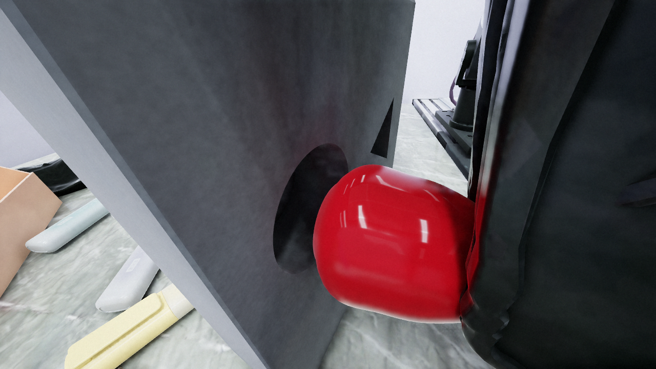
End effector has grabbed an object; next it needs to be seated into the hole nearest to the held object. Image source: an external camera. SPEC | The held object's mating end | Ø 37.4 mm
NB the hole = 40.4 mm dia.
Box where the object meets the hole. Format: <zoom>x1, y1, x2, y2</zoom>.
<zoom>210, 40, 520, 350</zoom>
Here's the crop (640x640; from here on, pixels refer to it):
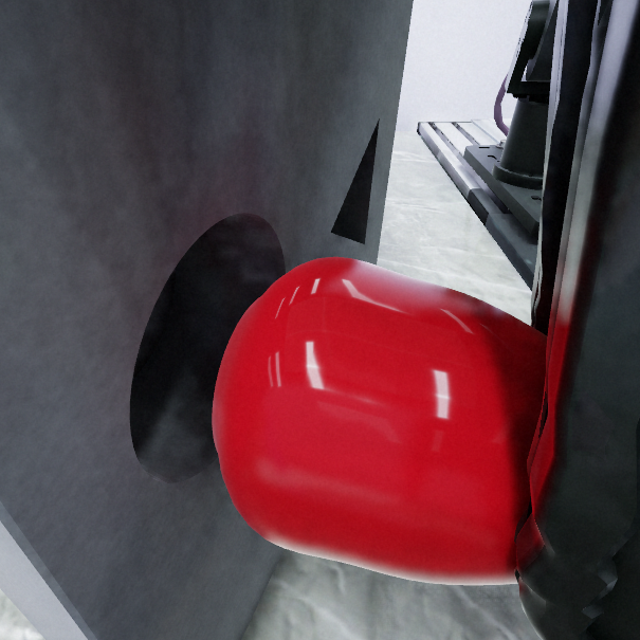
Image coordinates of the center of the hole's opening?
(227, 348)
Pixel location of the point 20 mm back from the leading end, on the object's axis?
(390, 415)
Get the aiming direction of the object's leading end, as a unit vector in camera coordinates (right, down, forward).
[-0.87, -0.16, 0.47]
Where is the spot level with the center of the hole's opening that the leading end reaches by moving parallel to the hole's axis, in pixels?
(225, 365)
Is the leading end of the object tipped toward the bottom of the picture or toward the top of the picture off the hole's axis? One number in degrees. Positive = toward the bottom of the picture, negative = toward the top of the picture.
4
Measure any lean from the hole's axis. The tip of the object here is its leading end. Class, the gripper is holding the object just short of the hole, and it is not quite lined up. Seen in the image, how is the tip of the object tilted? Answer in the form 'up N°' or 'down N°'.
down 4°
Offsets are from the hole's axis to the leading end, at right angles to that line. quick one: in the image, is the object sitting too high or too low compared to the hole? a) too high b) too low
b
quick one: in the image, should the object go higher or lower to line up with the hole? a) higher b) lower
a
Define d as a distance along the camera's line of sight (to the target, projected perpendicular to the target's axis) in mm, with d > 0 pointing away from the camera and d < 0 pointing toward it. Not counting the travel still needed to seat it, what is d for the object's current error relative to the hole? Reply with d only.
1.6
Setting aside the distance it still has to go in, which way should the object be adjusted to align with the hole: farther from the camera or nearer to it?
Nearer
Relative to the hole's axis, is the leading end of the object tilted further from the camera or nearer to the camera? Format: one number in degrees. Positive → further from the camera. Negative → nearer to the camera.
3
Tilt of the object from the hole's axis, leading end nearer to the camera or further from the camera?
further
